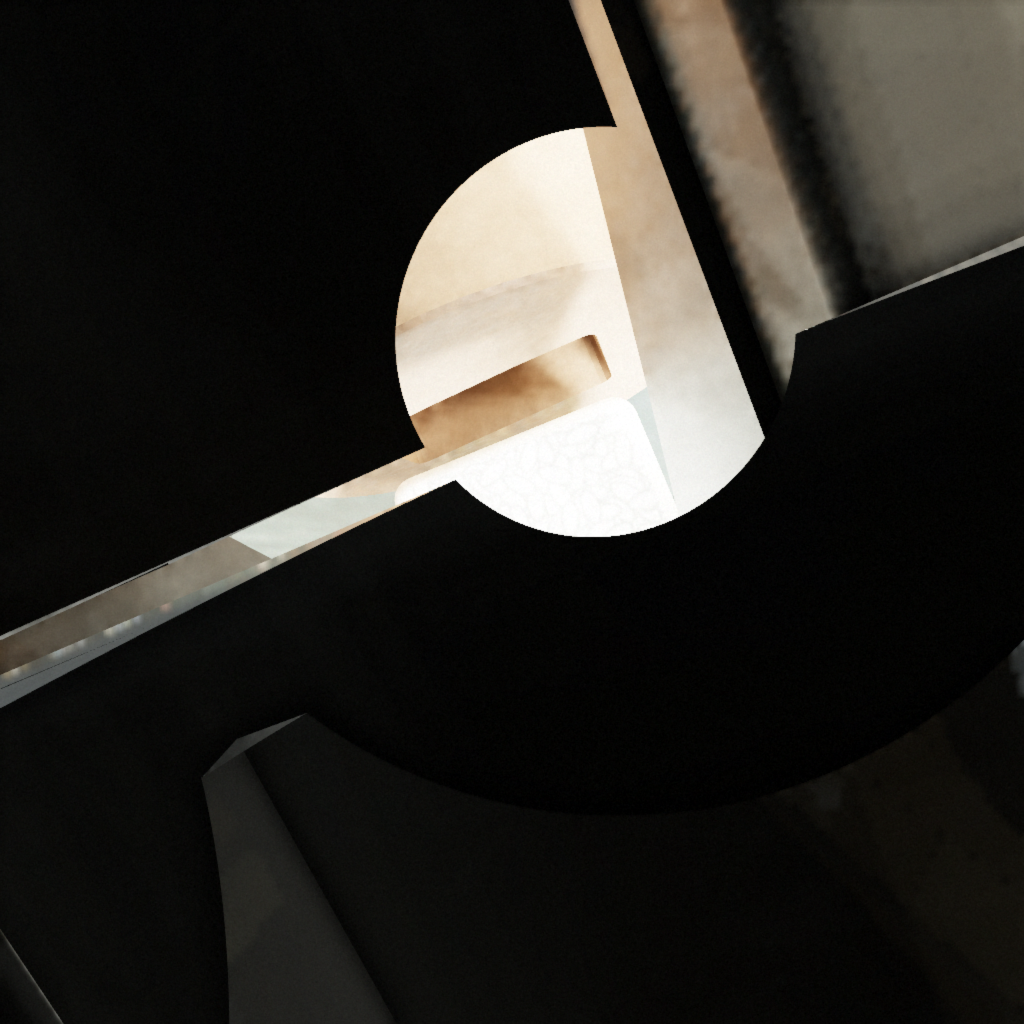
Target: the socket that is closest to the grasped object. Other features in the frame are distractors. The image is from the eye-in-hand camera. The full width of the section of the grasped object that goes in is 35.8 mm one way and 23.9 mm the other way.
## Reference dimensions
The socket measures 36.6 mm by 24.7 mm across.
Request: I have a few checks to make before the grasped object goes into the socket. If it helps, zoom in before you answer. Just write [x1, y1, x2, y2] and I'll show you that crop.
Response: [270, 290, 710, 730]
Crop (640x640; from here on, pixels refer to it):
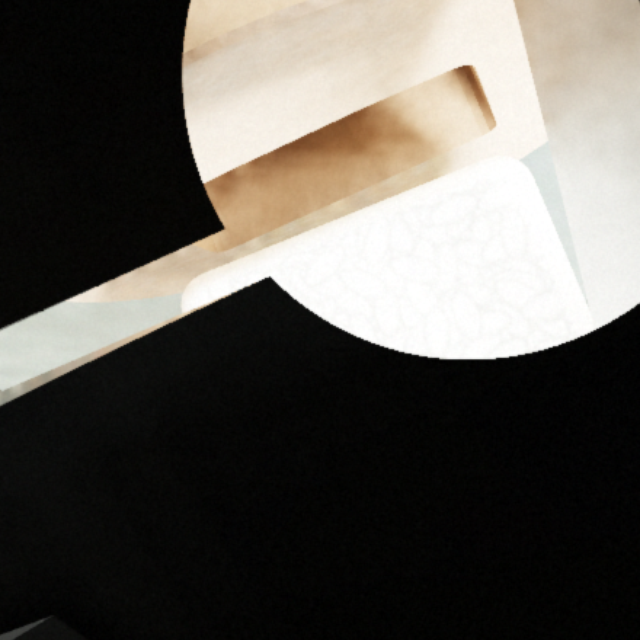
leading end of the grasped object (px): (356, 236)
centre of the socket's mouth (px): (326, 170)
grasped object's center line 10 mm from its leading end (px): (390, 324)
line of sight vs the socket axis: 72.2°
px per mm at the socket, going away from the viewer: 2.9
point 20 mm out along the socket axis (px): (394, 344)
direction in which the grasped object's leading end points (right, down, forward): [-0.35, -0.92, 0.16]
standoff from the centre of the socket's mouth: 8.0 mm
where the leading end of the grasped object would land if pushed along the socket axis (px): (329, 168)
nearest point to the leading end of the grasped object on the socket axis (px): (353, 238)
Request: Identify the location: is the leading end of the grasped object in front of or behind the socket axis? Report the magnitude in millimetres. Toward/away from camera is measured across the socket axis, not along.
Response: in front, 0.2 mm
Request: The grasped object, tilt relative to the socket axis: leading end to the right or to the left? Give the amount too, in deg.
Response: 0.0°
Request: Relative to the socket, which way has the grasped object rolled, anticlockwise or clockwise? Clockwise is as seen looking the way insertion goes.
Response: clockwise
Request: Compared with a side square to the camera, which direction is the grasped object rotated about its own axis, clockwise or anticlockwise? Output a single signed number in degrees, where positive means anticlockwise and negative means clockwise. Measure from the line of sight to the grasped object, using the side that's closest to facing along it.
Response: 3.3
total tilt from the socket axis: 0.2°
